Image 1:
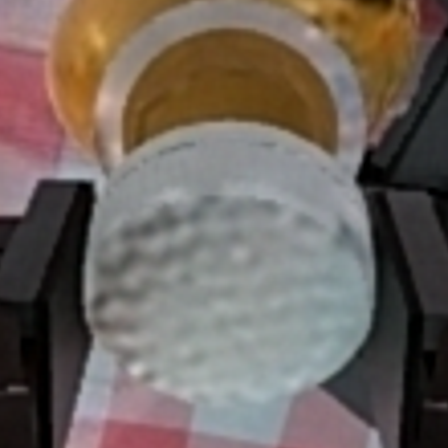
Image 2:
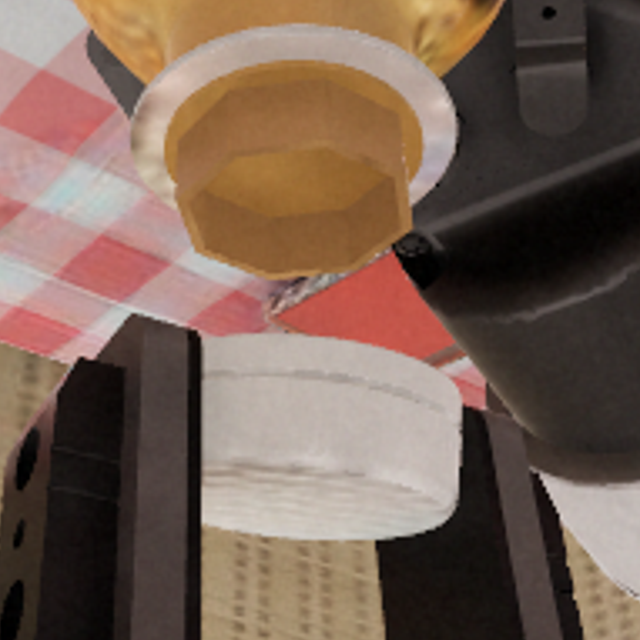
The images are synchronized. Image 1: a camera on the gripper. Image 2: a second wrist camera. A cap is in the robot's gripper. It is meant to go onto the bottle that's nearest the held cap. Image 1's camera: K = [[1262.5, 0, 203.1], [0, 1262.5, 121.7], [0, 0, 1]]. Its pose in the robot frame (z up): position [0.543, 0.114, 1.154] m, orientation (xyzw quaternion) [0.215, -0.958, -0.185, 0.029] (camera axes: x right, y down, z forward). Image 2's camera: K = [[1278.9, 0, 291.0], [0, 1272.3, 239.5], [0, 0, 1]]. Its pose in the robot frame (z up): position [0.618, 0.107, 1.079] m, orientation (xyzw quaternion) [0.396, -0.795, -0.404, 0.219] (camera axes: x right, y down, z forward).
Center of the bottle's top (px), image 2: [296, 215]
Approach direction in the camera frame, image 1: [0.02, -0.37, 0.93]
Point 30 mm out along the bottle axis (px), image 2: [304, 432]
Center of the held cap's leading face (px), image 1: [230, 236]
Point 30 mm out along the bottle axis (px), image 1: [227, 254]
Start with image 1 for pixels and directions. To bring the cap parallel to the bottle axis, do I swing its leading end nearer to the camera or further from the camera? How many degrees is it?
12° further
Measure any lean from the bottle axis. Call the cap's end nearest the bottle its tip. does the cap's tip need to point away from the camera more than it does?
yes
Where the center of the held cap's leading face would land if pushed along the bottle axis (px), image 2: [296, 217]
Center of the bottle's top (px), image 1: [229, 159]
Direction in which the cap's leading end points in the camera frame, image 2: [0.08, -0.90, 0.43]
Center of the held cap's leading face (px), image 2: [303, 390]
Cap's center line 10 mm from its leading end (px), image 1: [228, 288]
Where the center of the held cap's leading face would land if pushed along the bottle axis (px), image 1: [231, 160]
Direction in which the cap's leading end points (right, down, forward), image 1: [0.04, -0.55, 0.84]
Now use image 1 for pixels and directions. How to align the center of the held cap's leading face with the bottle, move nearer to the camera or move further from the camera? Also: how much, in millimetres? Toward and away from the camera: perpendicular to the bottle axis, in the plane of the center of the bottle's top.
0 mm
